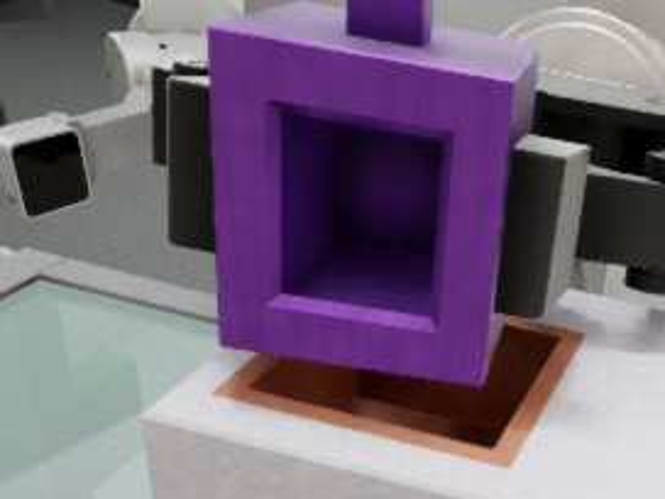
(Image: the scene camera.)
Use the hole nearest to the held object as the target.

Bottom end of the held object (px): (381, 321)
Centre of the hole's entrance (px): (417, 360)
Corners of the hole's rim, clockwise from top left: (246, 388), (356, 288), (561, 337), (493, 449)
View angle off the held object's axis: 68°
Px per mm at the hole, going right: 7.9
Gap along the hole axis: 4.7 mm
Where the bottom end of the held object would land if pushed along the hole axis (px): (380, 353)
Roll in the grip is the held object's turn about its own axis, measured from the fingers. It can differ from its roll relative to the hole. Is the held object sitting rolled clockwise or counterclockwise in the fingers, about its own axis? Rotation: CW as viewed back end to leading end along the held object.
Counterclockwise
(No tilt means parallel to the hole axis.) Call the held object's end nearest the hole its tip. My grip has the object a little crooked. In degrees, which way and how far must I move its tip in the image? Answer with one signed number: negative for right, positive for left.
-2°
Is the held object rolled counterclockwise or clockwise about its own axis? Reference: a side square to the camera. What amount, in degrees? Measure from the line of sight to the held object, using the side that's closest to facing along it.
Clockwise, 12°
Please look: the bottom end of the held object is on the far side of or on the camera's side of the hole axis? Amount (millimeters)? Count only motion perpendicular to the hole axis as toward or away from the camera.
Far side, 1.5 mm
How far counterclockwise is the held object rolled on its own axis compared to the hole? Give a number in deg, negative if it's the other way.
10
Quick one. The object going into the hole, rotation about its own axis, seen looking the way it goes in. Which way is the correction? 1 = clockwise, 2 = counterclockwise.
1
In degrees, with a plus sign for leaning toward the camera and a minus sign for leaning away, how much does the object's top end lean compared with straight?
-5°
